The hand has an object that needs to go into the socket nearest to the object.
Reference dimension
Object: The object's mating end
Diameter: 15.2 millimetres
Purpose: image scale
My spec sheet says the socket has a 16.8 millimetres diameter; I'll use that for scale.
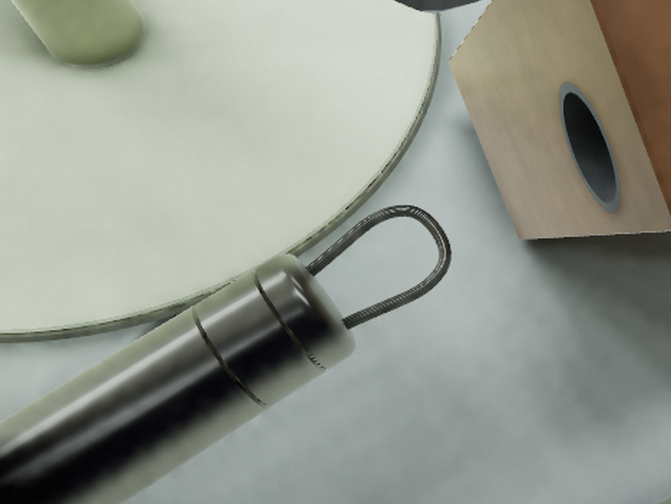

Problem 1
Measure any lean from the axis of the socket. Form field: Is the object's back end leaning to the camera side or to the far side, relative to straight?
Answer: The back end leans 4° to the far side.

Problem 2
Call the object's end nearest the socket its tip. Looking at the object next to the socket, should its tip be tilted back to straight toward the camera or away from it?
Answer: Its tip should be tilted back away from the camera.

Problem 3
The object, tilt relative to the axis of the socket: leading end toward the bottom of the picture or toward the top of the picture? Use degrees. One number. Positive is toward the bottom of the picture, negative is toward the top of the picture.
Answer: -12
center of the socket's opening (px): [588, 148]

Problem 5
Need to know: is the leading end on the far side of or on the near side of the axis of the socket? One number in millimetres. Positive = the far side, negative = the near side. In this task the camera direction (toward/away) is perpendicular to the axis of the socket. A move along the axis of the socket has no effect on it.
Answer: -3.4
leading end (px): [441, 226]
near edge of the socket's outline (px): [605, 141]
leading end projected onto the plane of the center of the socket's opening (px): [603, 166]
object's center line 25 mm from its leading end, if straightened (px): [238, 303]
